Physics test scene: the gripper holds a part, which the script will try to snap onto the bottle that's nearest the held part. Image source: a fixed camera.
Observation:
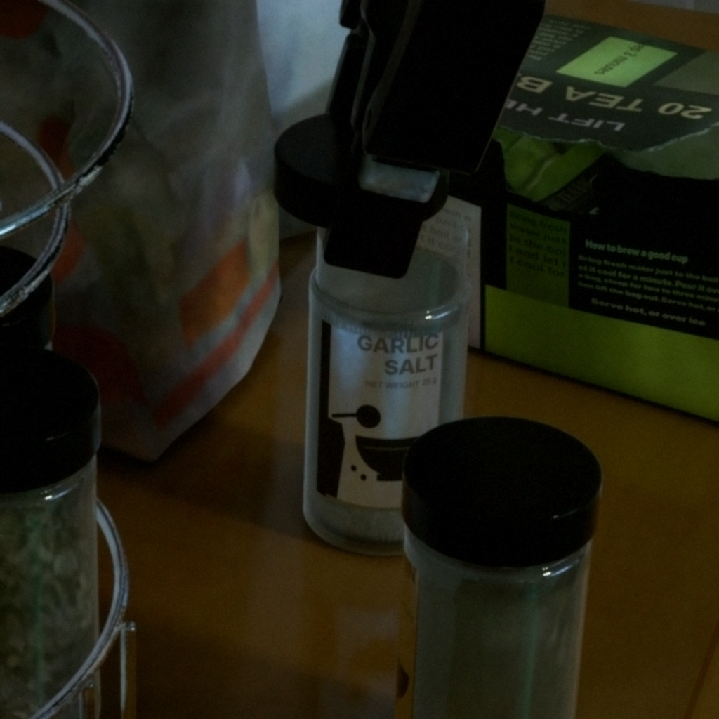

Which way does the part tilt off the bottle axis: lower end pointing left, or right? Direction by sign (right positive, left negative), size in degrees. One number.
0
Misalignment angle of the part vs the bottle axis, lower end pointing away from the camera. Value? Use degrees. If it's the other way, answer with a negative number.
1
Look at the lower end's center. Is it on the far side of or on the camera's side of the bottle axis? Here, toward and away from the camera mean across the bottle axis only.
camera's side
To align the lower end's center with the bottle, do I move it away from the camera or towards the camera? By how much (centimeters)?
0.59 cm away
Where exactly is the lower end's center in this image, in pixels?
(360, 191)
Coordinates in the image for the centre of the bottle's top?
(390, 278)
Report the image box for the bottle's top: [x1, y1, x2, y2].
[310, 241, 470, 317]
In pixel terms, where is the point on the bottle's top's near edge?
(389, 317)
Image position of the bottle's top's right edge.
(471, 281)
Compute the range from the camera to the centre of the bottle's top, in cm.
71.9 cm
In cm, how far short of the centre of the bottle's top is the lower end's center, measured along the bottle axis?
2.83 cm
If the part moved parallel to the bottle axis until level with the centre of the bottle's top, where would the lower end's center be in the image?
(356, 287)
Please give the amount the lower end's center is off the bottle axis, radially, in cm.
1.07
